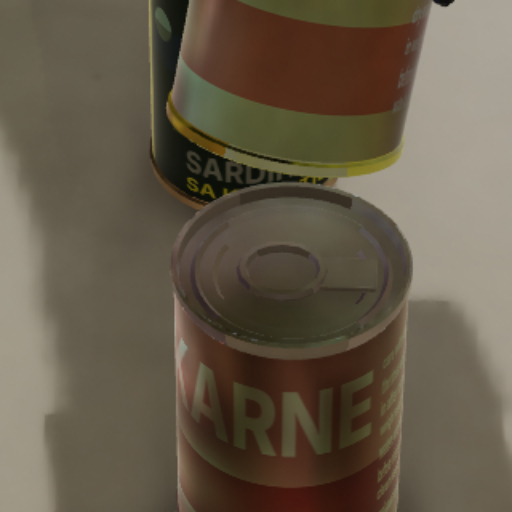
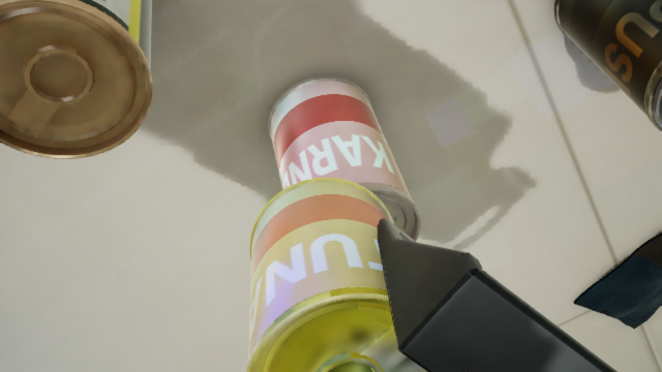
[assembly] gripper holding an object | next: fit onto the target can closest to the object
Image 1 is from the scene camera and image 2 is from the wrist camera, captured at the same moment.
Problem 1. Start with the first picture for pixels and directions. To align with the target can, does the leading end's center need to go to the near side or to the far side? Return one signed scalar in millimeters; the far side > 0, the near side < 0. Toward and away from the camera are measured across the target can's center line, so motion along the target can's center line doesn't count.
-24.8
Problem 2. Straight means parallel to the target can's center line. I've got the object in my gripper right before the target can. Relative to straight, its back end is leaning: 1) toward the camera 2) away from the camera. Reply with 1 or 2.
2
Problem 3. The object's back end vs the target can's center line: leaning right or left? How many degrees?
right, 9°
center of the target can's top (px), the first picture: [291, 261]
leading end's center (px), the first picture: [284, 128]
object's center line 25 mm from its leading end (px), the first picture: [304, 24]
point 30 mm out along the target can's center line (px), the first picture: [293, 159]
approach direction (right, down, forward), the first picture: [0.00, 0.73, 0.68]
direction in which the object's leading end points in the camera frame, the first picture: [-0.17, 0.90, 0.40]
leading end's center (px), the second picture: [323, 245]
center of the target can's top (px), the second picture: [358, 237]
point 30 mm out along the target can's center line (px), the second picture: [376, 295]
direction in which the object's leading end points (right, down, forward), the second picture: [-0.10, -0.37, 0.92]
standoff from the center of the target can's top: 17.2 mm
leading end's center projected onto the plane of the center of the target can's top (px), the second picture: [315, 212]
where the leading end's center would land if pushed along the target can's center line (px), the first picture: [283, 186]
